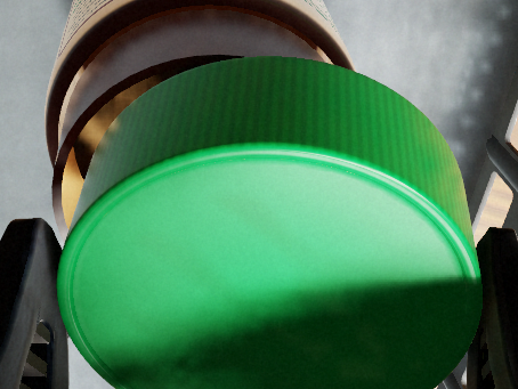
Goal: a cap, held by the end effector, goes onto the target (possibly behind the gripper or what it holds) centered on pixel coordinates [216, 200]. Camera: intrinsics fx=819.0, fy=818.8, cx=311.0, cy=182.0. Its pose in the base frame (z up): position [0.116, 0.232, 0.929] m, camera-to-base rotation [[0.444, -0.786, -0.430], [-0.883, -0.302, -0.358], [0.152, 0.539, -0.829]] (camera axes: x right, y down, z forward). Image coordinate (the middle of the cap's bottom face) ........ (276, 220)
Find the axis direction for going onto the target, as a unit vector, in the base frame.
[0.00, 0.00, -1.00]
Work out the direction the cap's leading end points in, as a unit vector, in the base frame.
[0.16, -0.10, -0.98]
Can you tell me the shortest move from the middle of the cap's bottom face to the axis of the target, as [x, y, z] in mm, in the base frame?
[-4.6, 9.2, 0.0]
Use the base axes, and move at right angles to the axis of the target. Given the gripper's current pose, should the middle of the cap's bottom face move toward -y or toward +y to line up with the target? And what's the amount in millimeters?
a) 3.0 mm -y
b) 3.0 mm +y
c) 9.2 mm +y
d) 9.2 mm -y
c
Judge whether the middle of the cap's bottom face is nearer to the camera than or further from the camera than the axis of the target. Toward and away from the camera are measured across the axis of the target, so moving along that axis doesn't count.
Further
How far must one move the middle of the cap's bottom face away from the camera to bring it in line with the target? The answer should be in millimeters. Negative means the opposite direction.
-0.8
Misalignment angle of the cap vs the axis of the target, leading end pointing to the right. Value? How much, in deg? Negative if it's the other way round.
9
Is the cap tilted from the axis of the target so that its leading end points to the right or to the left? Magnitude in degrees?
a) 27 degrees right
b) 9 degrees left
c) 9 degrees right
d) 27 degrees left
c
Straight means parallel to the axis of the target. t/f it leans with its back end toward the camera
false
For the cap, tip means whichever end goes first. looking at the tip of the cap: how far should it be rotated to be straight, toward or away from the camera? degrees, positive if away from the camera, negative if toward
+5°
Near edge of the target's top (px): (191, 55)
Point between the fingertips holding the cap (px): (272, 241)
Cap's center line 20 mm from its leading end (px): (271, 302)
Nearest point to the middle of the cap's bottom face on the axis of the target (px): (218, 225)
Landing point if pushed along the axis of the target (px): (271, 196)
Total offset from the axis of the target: 10.3 mm
